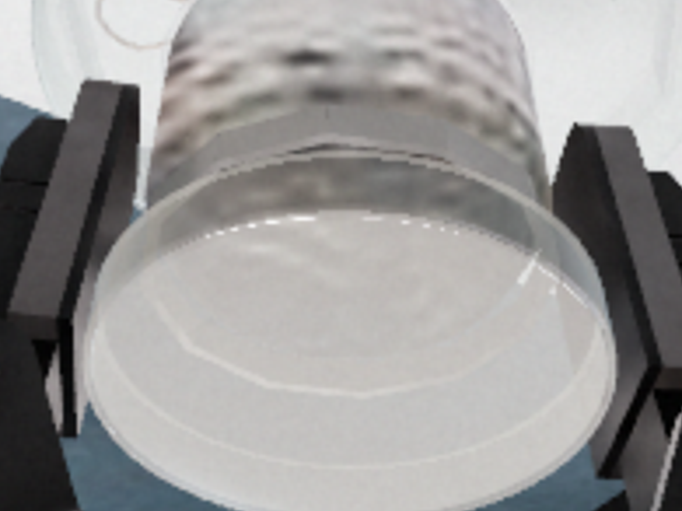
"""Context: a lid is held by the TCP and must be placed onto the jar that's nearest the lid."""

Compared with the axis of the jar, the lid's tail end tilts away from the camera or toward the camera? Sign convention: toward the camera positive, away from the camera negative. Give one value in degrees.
1
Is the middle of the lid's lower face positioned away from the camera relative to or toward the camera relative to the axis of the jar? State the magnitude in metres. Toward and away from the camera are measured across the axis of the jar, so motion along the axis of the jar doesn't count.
toward, 0.004 m
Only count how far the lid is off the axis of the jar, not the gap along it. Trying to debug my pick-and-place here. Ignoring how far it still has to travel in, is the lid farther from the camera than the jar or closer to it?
Closer
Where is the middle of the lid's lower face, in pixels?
[347, 330]
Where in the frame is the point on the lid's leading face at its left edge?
[95, 328]
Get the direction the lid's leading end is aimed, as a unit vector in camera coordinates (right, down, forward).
[0.02, -0.59, 0.81]
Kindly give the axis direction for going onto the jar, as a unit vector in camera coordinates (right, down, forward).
[0.02, -0.61, 0.79]
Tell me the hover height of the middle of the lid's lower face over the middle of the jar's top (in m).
0.010 m
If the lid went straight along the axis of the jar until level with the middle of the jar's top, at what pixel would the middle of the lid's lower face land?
[347, 258]
